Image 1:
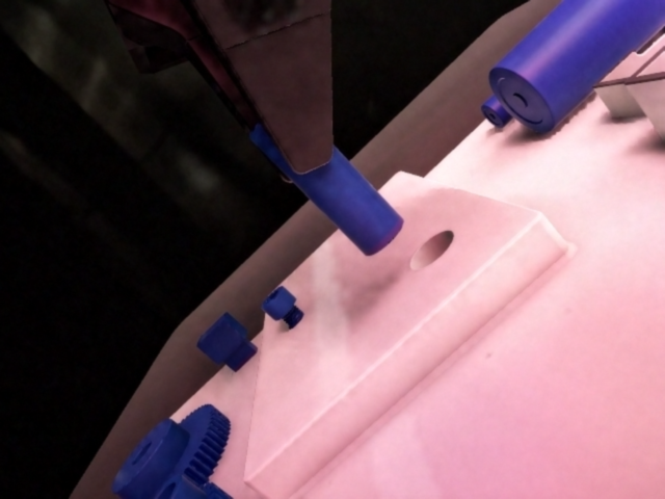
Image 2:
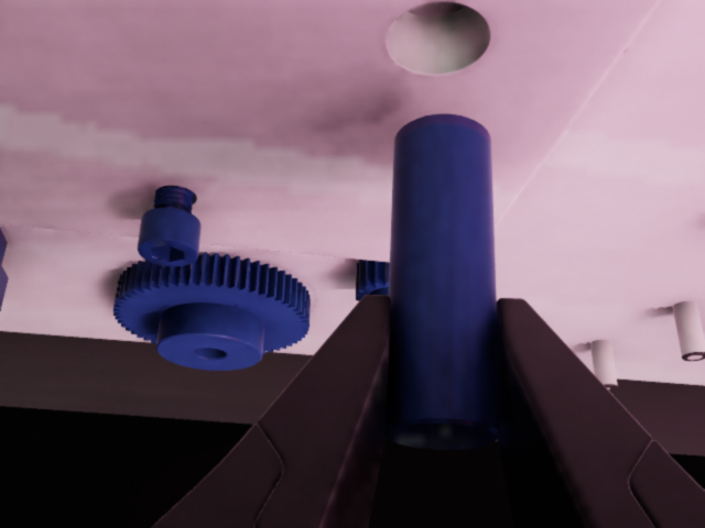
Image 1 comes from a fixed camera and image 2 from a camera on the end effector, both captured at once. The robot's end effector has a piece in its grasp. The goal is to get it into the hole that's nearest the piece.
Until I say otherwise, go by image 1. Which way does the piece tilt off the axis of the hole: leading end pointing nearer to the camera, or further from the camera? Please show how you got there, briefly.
If it were straight, the piece would be seen about 73° from end-on
It's seen about 75° from end-on
Its back end leans 75 - 73 = 2° further from the camera, so its leading end points nearer to the camera
Answer: nearer
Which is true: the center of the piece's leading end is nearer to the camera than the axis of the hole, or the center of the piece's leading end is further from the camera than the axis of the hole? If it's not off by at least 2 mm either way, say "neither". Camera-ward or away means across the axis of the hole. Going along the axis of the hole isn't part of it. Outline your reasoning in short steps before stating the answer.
Image 1: leading end at (385, 238), hole at (431, 249)
Image 2: leading end at (442, 141), hole at (437, 40)
Let g be the gap along the axis, d the offset away from image 1's camera, and s the offset to the right in image 1
s ≈ -8.0 mm
In image 1 it looks 11.8 mm out along the axis: 0.93 g + 0.38 d + 0.01 s = 11.8
In image 2 it looks 0.0 mm across the axis (right is positive): -0.94 d + 0.34 s = 0.0
Solving: g = 14.0 mm, d = -2.9 mm
Answer: nearer
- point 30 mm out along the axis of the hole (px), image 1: (368, 180)
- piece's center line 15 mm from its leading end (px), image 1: (351, 203)
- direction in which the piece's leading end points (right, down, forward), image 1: [0.70, 0.69, 0.20]
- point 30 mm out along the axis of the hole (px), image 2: (444, 196)
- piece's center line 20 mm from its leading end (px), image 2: (442, 247)
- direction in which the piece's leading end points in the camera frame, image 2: [0.05, -0.90, 0.44]
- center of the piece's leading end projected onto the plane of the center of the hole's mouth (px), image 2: (439, 75)
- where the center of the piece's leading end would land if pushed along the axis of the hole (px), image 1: (414, 269)
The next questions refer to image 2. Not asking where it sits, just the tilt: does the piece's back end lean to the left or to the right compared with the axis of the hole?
left
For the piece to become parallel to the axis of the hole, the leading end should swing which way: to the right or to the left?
left
